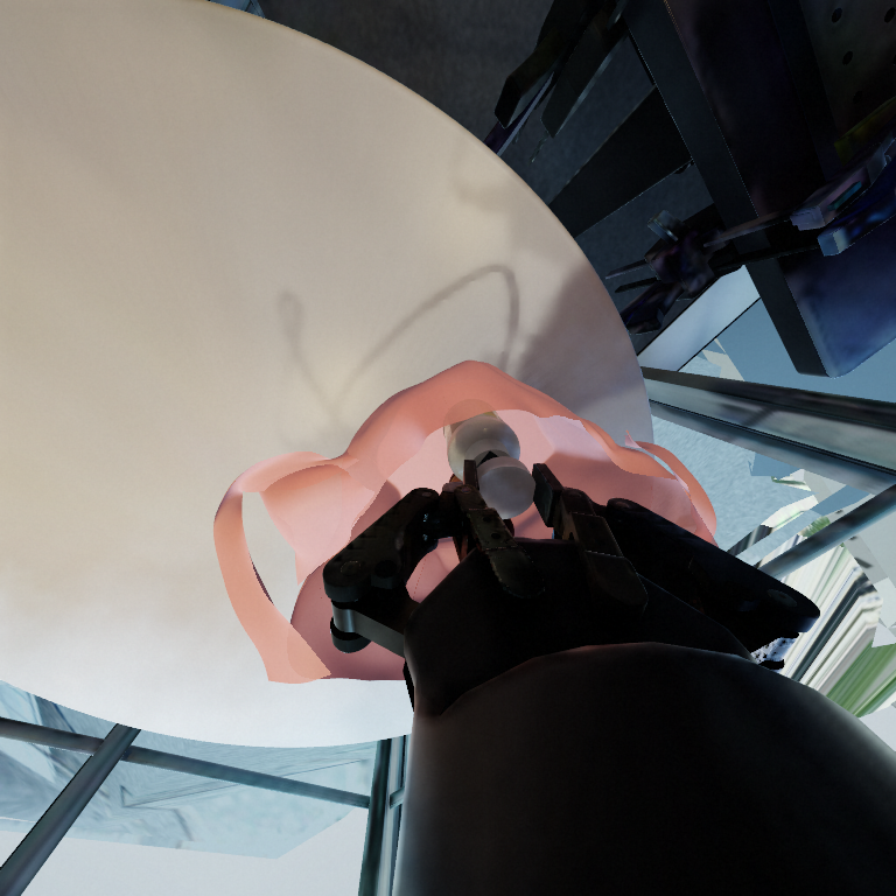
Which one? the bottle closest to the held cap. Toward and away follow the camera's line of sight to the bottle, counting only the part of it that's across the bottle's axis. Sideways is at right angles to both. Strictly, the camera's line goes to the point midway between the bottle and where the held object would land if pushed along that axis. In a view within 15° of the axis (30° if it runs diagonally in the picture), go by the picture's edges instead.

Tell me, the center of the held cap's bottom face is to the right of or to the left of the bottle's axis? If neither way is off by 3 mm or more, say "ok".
ok
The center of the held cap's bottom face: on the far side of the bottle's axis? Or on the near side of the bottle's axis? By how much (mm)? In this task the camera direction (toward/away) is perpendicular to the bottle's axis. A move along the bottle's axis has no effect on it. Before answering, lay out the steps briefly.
Leading end at (500, 483), bottle at (491, 470)
Gap along the axis ≈ 8.3 mm
Pushed straight on, it lands at (497, 476)
Its miss has a component of 8.1 px to the far side
Scale that way ≈ 1.27 px/mm
Offset = 8.1 / 1.27 = 6.4 mm
So: 6.4 mm to the far side
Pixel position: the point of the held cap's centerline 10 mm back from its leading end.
(503, 492)
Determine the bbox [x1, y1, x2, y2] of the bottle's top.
[469, 449, 514, 489]
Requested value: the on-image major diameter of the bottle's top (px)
46
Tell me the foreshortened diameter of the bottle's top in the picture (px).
39
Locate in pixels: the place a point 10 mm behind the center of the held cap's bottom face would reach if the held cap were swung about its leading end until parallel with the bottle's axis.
(504, 491)
